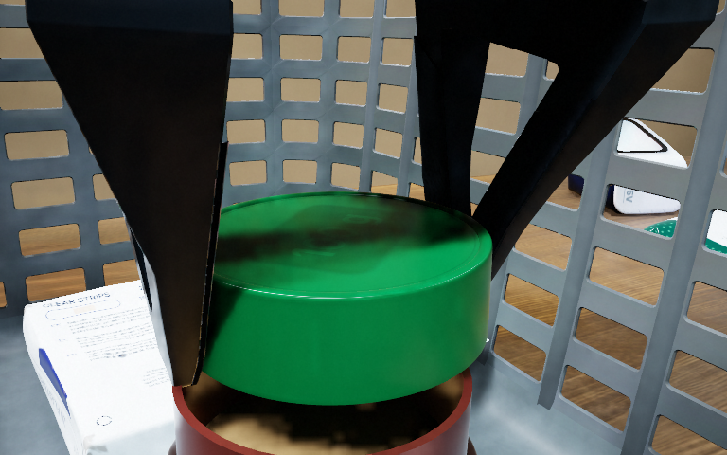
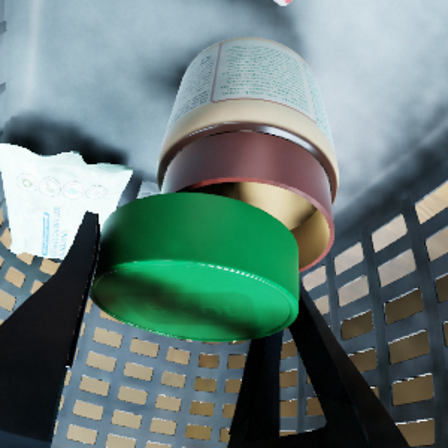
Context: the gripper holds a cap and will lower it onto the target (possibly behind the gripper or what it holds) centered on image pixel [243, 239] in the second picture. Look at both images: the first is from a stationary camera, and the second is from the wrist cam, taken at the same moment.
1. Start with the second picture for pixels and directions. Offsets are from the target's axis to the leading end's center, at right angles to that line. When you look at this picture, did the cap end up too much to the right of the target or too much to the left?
left
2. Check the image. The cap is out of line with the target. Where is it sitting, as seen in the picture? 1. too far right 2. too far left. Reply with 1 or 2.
2
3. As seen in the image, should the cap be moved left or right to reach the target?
Right
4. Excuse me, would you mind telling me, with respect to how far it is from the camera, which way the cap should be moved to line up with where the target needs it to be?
Nearer the camera
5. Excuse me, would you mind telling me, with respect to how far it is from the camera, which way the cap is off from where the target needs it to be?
Too far from the camera
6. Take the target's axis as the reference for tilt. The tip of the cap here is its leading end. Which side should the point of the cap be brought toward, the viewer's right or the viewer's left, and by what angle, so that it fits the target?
The viewer's right, 2°
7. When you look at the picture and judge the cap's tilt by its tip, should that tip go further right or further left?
The tip should go further right.
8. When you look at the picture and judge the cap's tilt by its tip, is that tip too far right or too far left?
The tip is too far left.
